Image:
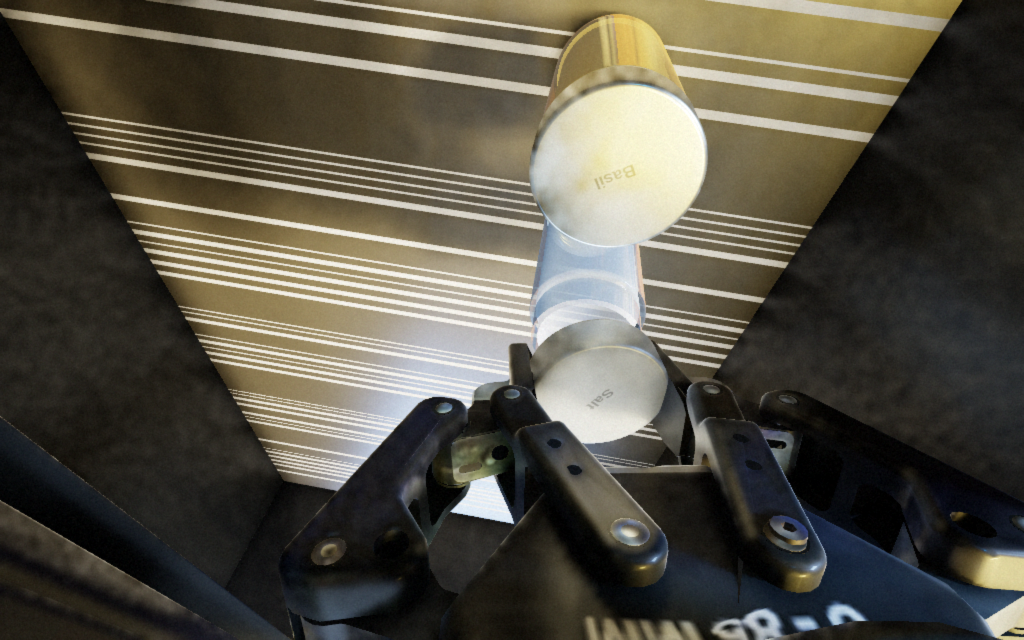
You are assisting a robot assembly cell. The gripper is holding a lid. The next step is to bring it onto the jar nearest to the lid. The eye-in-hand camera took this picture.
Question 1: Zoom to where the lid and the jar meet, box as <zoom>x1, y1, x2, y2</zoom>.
<zoom>450, 230, 720, 500</zoom>
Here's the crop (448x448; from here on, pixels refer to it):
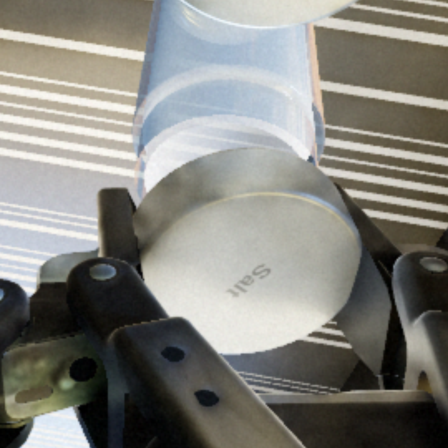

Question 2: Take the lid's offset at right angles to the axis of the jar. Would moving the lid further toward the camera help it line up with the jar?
Yes

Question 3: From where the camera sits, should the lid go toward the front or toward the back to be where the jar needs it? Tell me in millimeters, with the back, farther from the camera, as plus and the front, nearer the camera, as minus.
-3.1 mm

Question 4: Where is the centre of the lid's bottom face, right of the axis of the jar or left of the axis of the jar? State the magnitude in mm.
2.5 mm right

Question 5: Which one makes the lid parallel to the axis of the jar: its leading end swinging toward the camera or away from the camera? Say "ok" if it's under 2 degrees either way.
Toward

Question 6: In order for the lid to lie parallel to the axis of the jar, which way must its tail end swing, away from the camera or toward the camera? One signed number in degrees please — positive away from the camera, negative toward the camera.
+8

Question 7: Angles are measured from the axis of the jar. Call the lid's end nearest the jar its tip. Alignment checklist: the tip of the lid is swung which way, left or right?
left

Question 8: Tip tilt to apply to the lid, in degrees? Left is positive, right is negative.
-11°
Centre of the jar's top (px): (226, 148)
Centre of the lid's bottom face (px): (235, 234)
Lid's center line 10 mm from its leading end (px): (245, 269)
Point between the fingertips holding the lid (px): (215, 218)
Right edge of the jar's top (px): (322, 150)
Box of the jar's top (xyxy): [133, 74, 321, 210]
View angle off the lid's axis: 43 degrees
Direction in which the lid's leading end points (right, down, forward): [-0.04, -0.57, 0.82]
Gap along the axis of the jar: 22.7 mm
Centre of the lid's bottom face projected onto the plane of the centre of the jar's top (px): (236, 158)
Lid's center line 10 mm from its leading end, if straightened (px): (235, 273)
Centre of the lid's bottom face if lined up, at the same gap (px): (223, 224)
